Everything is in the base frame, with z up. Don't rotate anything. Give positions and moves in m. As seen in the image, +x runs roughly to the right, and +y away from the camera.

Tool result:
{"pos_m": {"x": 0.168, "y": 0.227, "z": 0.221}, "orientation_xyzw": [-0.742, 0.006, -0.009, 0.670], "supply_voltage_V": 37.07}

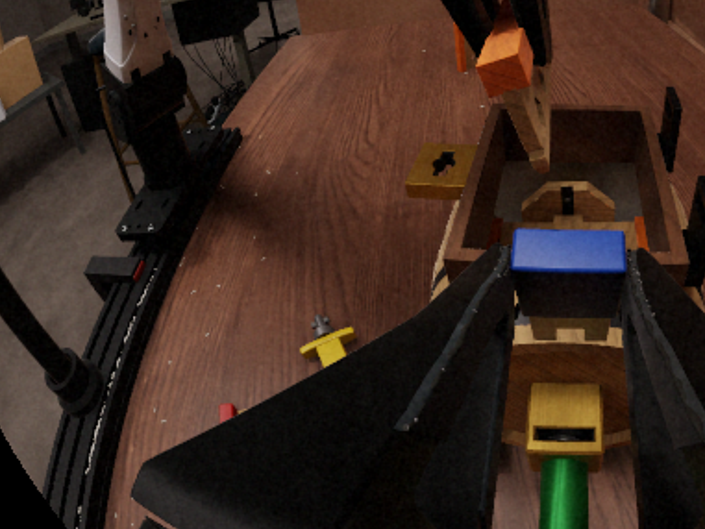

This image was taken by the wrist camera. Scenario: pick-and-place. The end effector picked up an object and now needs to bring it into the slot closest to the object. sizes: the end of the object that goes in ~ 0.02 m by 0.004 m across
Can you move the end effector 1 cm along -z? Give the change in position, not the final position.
{"x": 0.000, "y": 0.000, "z": -0.010}
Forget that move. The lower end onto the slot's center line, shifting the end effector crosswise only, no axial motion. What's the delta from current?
{"x": -0.002, "y": -0.010, "z": 0.000}
